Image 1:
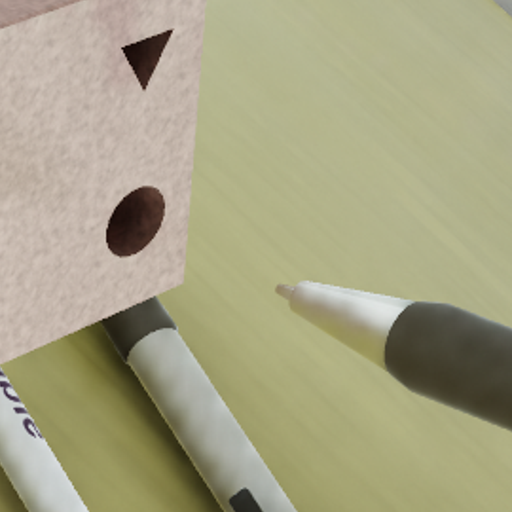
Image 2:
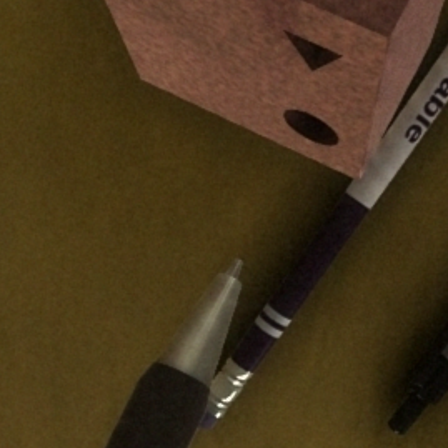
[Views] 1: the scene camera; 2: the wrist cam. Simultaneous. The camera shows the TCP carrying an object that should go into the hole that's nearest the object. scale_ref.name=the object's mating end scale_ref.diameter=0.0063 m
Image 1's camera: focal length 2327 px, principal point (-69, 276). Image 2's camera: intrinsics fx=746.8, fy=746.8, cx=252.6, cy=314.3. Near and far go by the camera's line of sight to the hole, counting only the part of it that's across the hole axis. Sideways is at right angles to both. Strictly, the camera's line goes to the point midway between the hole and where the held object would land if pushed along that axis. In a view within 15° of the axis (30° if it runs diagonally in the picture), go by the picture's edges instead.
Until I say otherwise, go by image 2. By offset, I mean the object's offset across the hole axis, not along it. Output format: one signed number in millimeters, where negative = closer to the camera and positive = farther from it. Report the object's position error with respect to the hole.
-2.7
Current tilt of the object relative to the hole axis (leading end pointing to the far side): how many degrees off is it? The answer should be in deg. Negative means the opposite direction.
9
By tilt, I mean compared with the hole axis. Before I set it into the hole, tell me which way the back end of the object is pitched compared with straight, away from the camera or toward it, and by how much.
Toward the camera by 9°
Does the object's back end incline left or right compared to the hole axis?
Right
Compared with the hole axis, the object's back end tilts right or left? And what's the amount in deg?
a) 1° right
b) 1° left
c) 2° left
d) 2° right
d
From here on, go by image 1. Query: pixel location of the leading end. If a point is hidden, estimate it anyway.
(278, 288)
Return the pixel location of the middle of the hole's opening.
(135, 221)
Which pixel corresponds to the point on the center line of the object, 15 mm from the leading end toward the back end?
(384, 329)
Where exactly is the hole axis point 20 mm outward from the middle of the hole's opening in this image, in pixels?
(253, 296)
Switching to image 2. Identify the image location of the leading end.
(239, 260)
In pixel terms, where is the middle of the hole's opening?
(311, 128)
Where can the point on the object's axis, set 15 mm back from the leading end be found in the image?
(193, 353)
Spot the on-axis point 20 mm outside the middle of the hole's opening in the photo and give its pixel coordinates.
(249, 243)
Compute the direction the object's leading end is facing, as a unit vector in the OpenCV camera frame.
[0.41, -0.87, 0.27]
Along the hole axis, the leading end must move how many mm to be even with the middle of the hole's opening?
23.4 mm
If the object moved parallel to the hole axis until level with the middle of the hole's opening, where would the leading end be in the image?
(313, 121)
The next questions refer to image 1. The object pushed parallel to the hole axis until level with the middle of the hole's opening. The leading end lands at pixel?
(139, 201)
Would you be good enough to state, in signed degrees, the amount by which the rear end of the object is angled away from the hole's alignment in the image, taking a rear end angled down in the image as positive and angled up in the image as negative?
-9°
